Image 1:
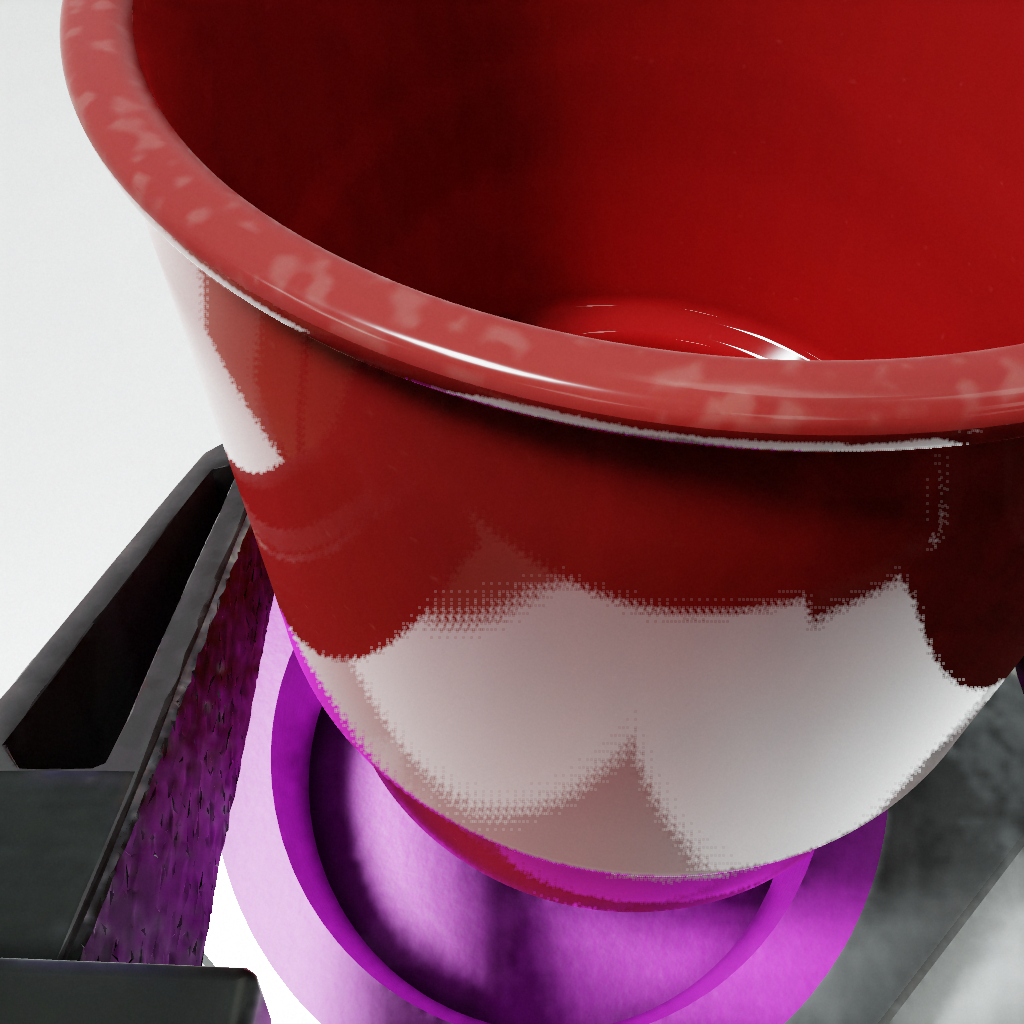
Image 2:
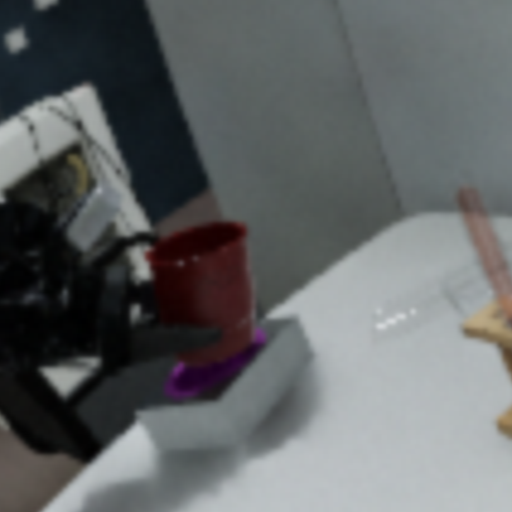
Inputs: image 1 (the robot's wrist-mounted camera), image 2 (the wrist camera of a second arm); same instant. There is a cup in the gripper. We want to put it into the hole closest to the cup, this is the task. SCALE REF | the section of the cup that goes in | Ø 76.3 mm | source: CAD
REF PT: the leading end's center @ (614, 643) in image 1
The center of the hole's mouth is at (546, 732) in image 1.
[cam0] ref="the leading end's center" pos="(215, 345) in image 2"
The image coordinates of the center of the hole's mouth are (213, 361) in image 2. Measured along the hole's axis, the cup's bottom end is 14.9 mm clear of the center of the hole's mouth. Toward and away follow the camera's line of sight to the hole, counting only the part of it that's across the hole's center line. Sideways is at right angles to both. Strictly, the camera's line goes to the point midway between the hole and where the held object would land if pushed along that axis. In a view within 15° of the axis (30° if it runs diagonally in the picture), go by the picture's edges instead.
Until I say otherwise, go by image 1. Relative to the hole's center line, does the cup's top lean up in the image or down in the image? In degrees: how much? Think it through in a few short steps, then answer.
Leading end at (614, 643)
50 mm back along its center line: (657, 366)
If it were straight, that would be at (645, 477)
The difference has a component of 118.7 px up in the image
At about 9.99 px/mm, that's 118.7 / 9.99 = 11.9 mm
Its top leans asin(11.9 / 50) = 14° that way, so its leading end points down in the image
Answer: 14° up
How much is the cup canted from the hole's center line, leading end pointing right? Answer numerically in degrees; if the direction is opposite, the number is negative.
-2
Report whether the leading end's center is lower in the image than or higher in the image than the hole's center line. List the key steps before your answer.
Leading end at (614, 643), hole at (546, 732)
Gap along the axis ≈ 14.9 mm
Pushed straight in, it lands at (608, 673)
Its miss has a component of 58.3 px up in the image
Scale that way ≈ 7.04 px/mm
Offset = 58.3 / 7.04 = 8.3 mm
Answer: higher
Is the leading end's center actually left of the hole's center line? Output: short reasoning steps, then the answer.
Leading end at (614, 643), hole at (546, 732)
Gap along the axis ≈ 14.9 mm
Pushed straight in, it lands at (608, 673)
Its miss has a component of 63.8 px right
Scale that way ≈ 7.13 px/mm
Offset = 63.8 / 7.13 = 8.9 mm
Answer: no
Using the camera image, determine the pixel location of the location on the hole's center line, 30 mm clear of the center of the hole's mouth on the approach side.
(545, 677)
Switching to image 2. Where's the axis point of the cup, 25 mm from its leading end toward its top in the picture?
(209, 316)
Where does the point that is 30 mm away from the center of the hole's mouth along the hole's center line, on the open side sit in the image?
(198, 331)
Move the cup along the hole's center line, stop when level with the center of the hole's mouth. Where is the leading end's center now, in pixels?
(223, 361)
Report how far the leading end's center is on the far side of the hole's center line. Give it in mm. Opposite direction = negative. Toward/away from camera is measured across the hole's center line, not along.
-9.9
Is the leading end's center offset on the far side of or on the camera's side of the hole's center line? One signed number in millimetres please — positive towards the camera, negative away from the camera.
9.9
